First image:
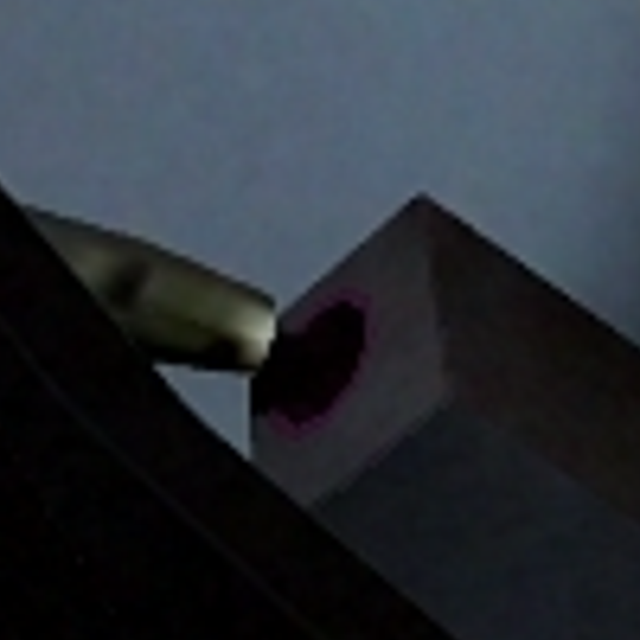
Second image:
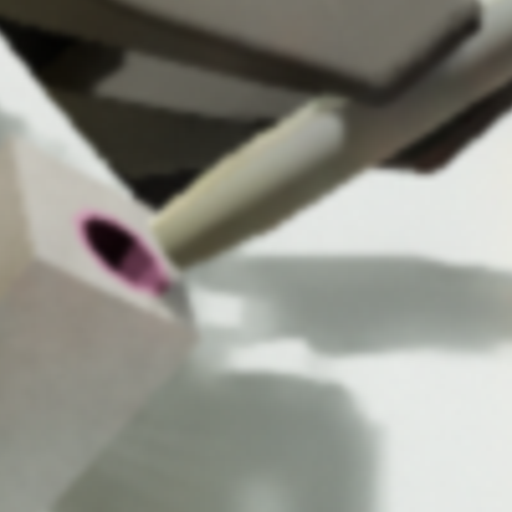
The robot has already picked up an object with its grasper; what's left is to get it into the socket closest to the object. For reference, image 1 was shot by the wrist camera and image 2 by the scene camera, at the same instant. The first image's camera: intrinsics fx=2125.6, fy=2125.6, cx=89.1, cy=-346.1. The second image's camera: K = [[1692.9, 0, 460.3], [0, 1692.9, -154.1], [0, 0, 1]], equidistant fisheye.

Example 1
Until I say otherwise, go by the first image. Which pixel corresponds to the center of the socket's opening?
(320, 362)
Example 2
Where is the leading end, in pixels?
(261, 335)
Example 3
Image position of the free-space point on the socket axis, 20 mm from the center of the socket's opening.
(125, 230)
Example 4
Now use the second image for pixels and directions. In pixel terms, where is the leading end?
(166, 245)
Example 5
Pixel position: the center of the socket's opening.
(122, 252)
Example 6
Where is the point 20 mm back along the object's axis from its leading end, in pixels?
(326, 144)
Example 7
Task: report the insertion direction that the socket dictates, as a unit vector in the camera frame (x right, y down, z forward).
[-0.64, 0.76, 0.12]
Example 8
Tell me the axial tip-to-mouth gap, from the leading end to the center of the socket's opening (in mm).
4
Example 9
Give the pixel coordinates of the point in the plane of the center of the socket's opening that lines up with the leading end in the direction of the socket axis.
(143, 272)
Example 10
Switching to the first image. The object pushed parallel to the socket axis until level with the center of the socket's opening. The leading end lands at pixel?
(299, 360)
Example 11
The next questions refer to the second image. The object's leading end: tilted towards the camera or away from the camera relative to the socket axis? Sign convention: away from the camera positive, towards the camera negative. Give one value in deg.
-11
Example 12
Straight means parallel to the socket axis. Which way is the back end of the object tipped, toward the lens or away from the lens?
Away from the lens
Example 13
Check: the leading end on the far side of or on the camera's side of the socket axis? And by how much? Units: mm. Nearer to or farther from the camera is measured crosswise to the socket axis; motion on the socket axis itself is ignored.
0 mm
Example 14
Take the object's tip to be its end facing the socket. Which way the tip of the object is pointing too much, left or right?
It points too much to the left.
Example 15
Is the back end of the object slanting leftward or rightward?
It slants rightward.
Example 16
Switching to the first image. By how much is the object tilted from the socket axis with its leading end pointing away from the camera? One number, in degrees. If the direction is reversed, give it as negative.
-11
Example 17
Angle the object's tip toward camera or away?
away
